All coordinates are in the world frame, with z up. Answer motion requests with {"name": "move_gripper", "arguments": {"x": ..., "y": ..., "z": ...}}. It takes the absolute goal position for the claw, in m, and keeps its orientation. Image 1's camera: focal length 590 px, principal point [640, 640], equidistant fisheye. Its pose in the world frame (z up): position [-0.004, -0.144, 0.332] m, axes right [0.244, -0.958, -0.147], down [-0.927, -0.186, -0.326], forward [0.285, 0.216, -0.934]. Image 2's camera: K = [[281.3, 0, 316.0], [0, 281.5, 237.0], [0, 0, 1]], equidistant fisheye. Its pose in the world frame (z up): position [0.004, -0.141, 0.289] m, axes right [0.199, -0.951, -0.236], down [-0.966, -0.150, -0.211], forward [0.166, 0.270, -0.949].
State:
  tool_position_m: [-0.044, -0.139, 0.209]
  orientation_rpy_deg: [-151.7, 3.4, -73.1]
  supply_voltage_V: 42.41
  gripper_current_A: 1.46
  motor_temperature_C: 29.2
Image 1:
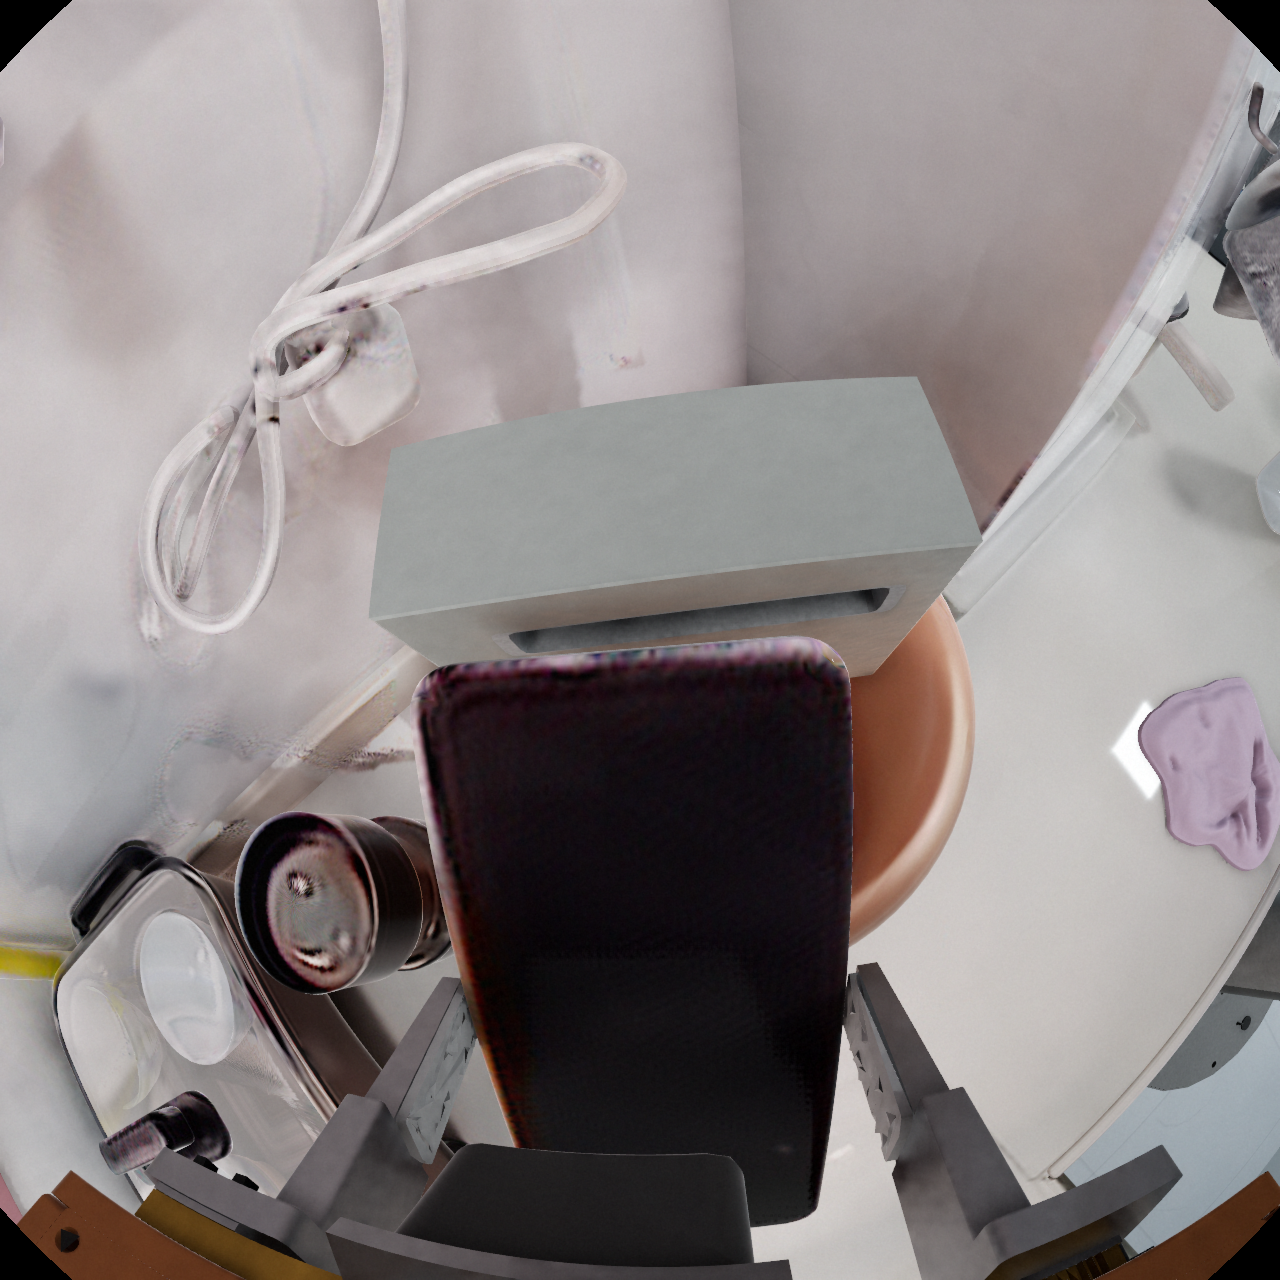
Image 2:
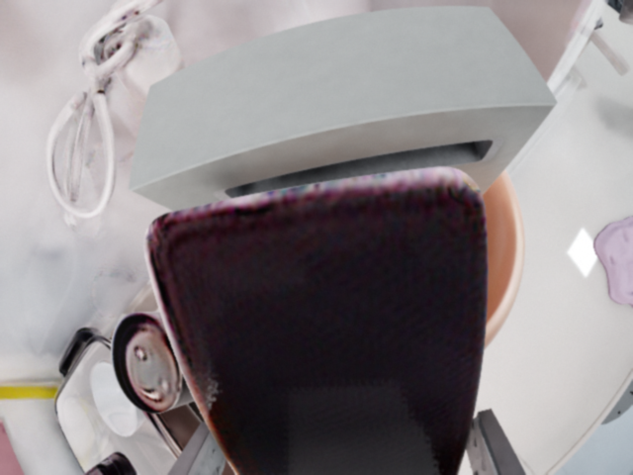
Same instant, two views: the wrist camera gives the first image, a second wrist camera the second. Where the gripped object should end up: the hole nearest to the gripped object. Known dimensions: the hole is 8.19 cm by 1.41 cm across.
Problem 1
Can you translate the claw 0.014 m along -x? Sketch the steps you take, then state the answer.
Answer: Now at [-0.044, -0.139, 0.209]
Move by [-0.014, 0.000, 0.000]
x: -0.044 - 0.014 = -0.058
y: -0.139 + 0.000 = -0.139
z: 0.209 + 0.000 = 0.209
=> {"name": "move_gripper", "arguments": {"x": -0.058, "y": -0.139, "z": 0.209}}
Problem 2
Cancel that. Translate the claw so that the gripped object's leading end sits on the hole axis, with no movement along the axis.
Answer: {"name": "move_gripper", "arguments": {"x": -0.039, "y": -0.152, "z": 0.185}}
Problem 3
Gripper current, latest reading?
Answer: 1.46 A
